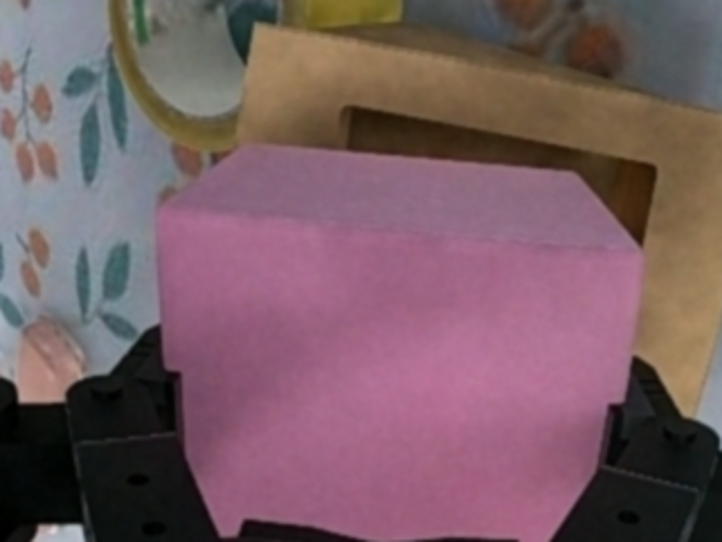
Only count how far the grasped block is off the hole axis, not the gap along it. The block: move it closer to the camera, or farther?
Closer
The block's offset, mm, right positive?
-17 mm
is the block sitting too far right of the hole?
no
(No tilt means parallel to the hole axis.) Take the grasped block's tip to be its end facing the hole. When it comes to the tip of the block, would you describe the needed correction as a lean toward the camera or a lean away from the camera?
Away
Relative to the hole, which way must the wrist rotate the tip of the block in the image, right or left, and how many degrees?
Left, 2 degrees
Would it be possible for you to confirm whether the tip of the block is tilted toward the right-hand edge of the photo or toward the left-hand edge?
It is tilted toward the right-hand edge.
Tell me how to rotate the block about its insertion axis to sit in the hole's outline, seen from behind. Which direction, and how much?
Clockwise, 6 degrees
